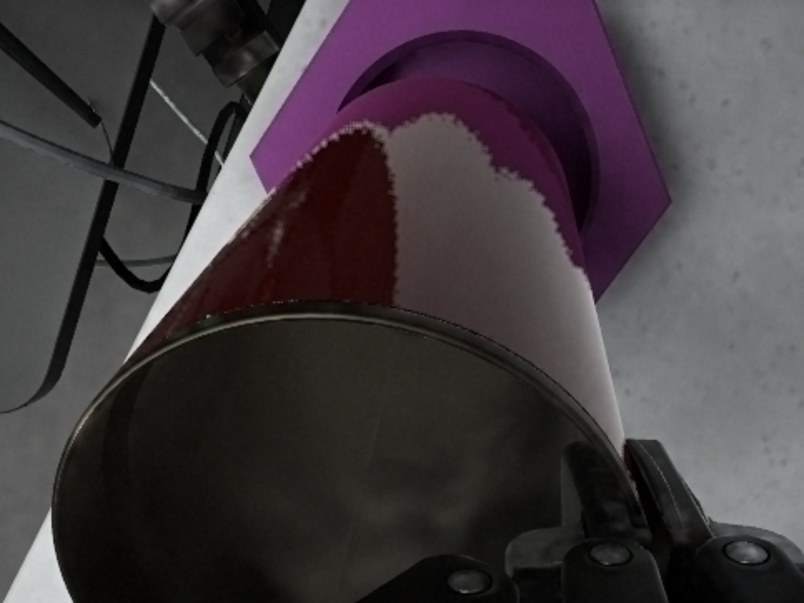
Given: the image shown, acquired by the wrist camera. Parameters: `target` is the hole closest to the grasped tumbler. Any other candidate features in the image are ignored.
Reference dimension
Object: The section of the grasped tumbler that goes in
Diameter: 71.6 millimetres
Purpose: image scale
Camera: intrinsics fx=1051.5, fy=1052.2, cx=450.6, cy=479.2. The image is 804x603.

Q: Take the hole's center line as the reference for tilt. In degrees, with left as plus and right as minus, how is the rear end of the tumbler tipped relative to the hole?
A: +3°
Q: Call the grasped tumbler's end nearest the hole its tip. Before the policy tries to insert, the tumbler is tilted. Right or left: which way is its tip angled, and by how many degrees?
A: Right, 3 degrees
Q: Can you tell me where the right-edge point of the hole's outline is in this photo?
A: [600, 179]
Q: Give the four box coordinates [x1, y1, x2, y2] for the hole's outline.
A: [322, 30, 599, 318]
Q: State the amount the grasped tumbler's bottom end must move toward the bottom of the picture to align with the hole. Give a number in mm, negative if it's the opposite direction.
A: -9
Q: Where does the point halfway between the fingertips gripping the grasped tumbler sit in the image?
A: [609, 492]
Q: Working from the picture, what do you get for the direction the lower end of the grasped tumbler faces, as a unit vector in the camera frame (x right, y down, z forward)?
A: [0.08, -0.58, 0.81]
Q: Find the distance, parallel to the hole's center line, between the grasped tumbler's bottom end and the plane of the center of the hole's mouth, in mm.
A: Can't tell exactly when looking along the axis: about 2 to 32 mm. A side view would settle it.
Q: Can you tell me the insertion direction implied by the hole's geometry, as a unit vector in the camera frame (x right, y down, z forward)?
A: [0.02, -0.25, 0.97]
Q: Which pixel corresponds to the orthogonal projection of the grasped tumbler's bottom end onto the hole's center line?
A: [460, 177]
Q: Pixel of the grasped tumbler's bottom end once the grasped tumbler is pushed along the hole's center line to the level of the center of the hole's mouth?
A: [436, 214]
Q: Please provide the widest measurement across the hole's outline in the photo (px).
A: 289 px
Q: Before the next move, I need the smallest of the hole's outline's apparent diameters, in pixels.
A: 276 px
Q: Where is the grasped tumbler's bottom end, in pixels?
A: [434, 215]
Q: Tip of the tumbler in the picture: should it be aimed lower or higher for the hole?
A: lower
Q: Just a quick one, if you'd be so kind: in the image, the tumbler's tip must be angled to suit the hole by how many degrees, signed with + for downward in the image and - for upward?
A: +21°
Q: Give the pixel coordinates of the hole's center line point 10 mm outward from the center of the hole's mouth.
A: [460, 178]
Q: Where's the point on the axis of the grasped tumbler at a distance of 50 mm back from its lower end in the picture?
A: [413, 302]
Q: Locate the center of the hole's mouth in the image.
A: [461, 179]
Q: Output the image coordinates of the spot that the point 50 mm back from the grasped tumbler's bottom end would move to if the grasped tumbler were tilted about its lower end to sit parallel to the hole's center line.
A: [426, 216]
